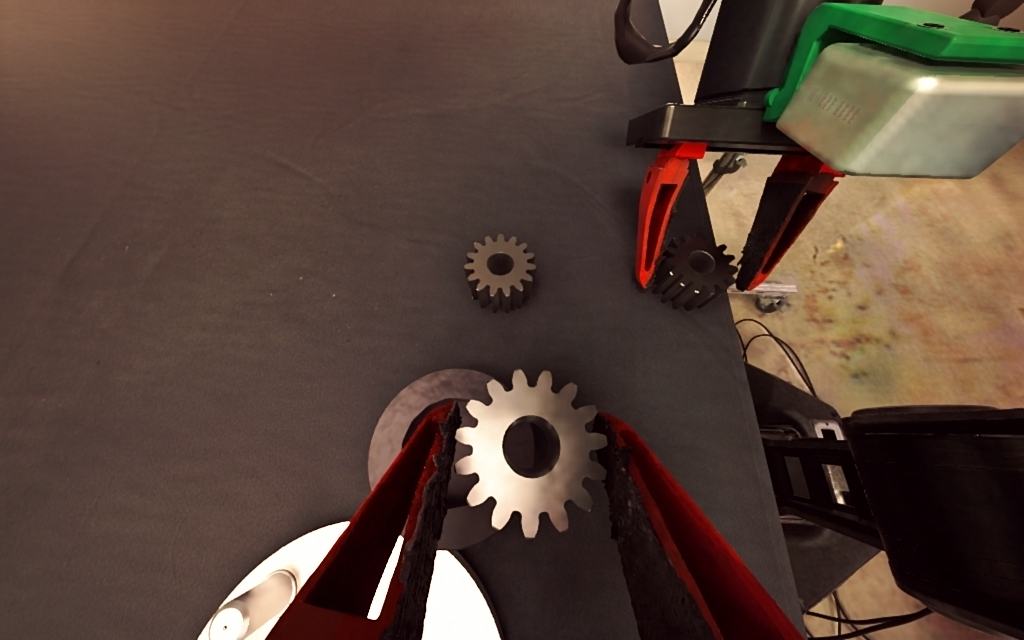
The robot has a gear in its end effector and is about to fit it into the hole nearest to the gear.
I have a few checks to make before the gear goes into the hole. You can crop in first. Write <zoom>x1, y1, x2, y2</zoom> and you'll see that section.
<zoom>340, 230, 750, 640</zoom>
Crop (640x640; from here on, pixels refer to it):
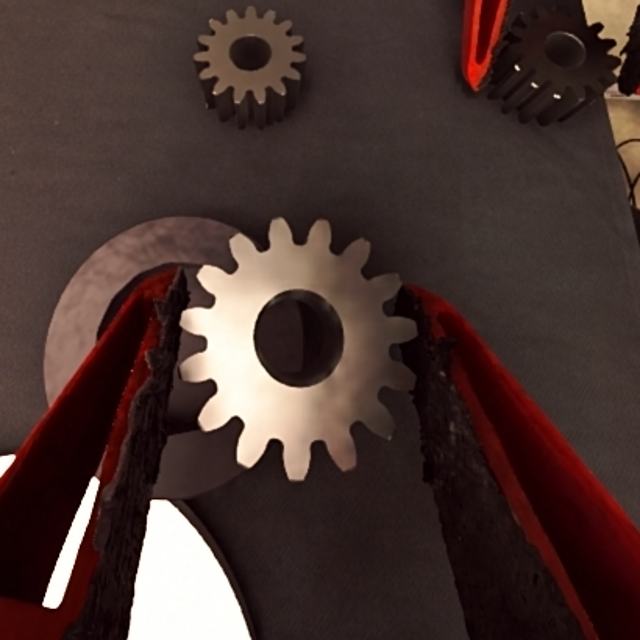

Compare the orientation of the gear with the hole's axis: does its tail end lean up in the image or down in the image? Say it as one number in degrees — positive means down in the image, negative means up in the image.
0

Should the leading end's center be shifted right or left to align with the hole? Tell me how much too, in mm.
Left, 30.1 mm

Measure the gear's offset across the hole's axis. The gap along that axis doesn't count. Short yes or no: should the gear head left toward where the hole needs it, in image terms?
Yes

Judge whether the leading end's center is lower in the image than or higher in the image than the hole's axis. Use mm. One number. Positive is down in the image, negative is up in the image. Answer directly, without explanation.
-2.6

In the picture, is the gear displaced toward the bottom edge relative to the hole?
No

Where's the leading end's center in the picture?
x=290, y=334

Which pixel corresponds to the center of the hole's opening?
x=175, y=343

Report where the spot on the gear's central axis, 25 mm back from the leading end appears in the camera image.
x=298, y=336

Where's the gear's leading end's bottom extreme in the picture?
x=292, y=446

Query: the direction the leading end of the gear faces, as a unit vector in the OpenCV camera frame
[-0.01, 0.37, 0.93]

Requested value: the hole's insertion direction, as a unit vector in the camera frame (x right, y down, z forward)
[-0.01, 0.37, 0.93]

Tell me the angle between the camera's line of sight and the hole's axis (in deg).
10 deg

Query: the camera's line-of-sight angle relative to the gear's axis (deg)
3 deg

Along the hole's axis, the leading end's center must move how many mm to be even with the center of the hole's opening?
Can't tell exactly when looking along the axis: roughly 24 to 39 mm. A look from the side would settle it.

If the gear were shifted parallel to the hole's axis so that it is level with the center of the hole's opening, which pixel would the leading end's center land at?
x=285, y=333

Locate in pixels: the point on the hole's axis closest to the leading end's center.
x=153, y=347
